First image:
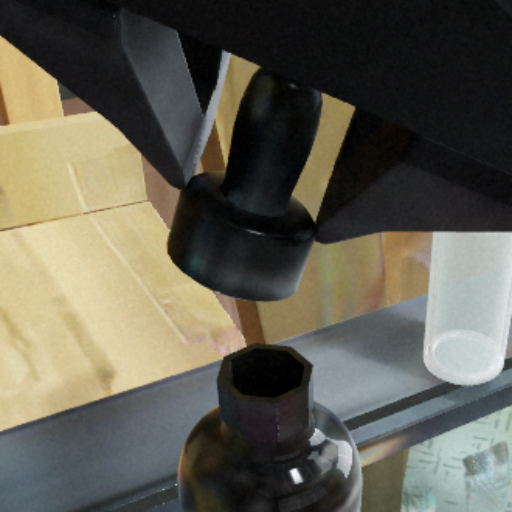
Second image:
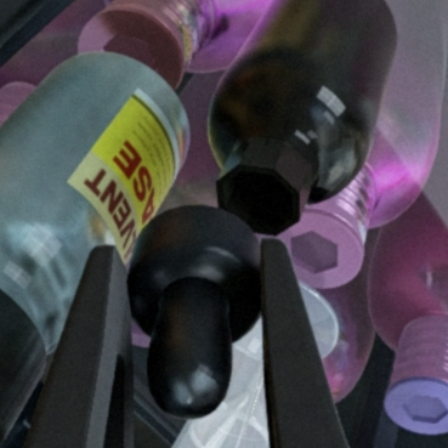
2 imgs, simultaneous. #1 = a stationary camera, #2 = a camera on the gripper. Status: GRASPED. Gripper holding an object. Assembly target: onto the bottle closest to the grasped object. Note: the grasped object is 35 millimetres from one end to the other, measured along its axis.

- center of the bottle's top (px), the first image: x=265, y=372
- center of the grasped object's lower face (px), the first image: x=232, y=269
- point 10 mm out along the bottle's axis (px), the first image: x=262, y=327
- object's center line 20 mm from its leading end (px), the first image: x=266, y=159
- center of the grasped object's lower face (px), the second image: x=197, y=258
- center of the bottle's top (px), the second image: x=257, y=201
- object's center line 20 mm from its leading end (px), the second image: x=192, y=333
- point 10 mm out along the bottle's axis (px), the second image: x=242, y=235
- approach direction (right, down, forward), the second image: [0.32, -0.68, 0.66]
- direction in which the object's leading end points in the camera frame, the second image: [0.04, -0.58, 0.82]
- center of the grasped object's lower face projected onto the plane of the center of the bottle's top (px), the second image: x=231, y=188
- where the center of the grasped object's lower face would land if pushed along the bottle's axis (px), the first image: x=240, y=361

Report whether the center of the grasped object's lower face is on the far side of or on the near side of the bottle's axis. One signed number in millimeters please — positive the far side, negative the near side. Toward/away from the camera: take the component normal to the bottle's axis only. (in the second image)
0

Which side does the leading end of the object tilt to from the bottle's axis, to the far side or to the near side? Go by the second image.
far side

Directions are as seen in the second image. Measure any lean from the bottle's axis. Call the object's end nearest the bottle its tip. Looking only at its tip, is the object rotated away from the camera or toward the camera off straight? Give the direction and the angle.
Away from the camera, 15°

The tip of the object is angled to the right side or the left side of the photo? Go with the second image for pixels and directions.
It is angled to the left side.
